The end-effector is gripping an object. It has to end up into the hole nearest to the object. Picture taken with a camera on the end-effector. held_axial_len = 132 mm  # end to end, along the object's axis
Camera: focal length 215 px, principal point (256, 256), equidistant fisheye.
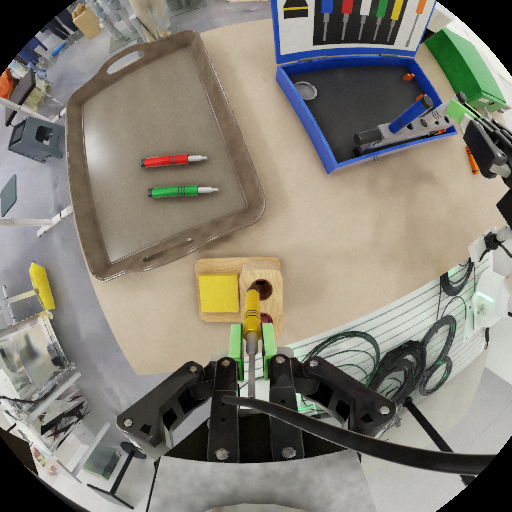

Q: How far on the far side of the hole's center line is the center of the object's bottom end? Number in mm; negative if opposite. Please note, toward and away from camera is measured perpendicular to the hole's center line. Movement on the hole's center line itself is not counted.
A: -0.4

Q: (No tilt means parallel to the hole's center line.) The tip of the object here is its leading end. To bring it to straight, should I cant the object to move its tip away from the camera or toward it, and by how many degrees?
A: Tip away from the camera, 9°

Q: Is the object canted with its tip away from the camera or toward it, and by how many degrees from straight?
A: Tip toward the camera, 9°
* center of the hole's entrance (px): (261, 289)
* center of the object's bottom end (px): (252, 292)
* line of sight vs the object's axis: 25°
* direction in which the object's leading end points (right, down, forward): [-0.01, -0.27, 0.96]
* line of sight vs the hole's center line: 16°
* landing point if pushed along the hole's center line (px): (252, 289)
